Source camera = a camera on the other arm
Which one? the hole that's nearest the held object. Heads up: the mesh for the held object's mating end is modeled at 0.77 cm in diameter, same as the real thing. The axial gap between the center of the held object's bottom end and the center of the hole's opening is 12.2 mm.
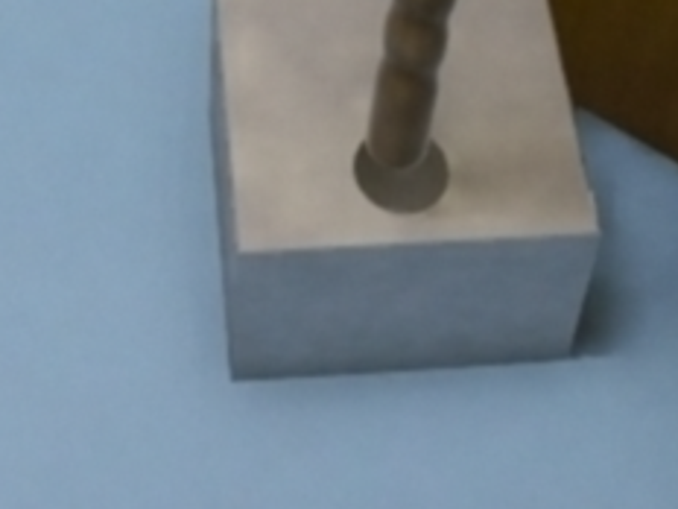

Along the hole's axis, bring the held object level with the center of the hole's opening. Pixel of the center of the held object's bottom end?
(388, 194)

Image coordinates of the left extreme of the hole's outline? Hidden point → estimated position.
(353, 160)

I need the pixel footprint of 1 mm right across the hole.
7.9

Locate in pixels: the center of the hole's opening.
(401, 169)

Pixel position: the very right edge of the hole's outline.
(448, 178)

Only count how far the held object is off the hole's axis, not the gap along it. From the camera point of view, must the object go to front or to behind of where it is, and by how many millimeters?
To behind, 3.8 mm

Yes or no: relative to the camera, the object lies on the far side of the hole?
No

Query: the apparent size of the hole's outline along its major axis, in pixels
97 px

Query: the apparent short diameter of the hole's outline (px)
86 px

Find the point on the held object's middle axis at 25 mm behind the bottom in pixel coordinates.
(415, 32)

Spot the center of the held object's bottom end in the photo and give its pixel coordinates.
(395, 144)

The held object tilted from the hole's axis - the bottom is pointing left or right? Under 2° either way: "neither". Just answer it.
neither
